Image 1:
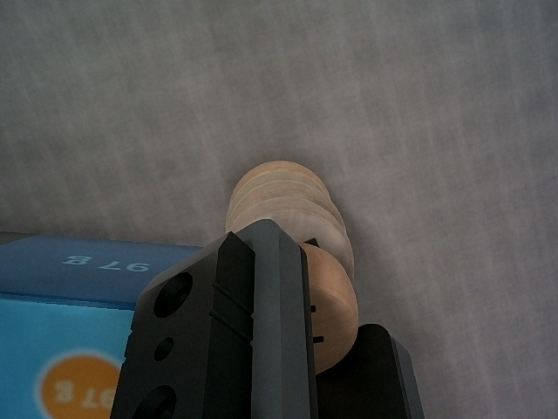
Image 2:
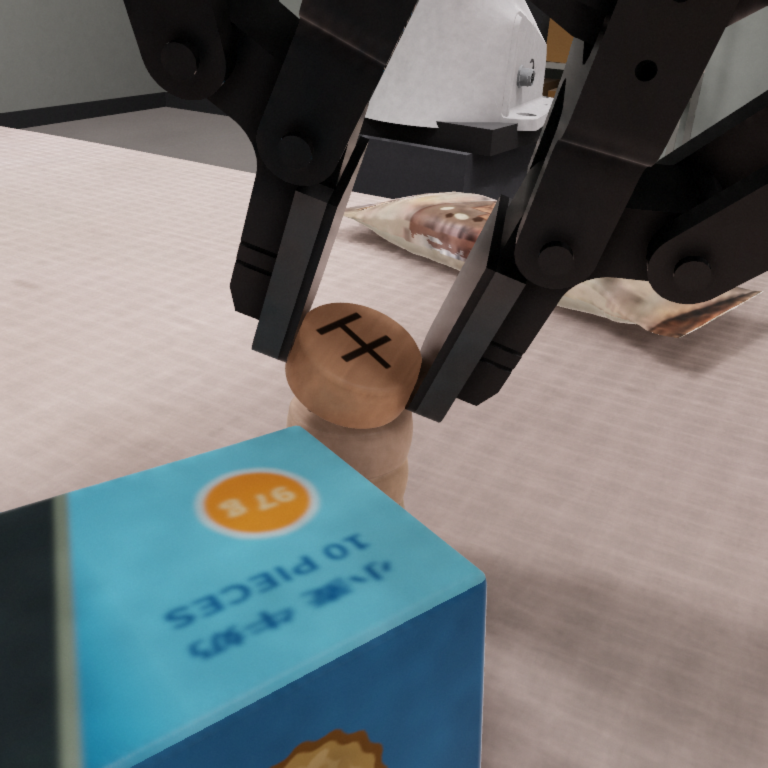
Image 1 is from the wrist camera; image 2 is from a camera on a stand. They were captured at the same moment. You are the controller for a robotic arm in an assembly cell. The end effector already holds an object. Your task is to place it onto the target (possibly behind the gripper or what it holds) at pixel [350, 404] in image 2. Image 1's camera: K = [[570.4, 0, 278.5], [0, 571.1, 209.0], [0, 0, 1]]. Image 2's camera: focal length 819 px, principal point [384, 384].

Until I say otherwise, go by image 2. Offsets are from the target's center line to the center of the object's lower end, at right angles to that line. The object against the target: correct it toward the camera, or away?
away
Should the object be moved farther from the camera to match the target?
Yes
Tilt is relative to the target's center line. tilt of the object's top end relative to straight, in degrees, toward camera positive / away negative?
+17°
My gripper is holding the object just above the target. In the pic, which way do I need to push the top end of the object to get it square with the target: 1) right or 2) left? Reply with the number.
2
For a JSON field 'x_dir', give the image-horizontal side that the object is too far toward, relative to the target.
left
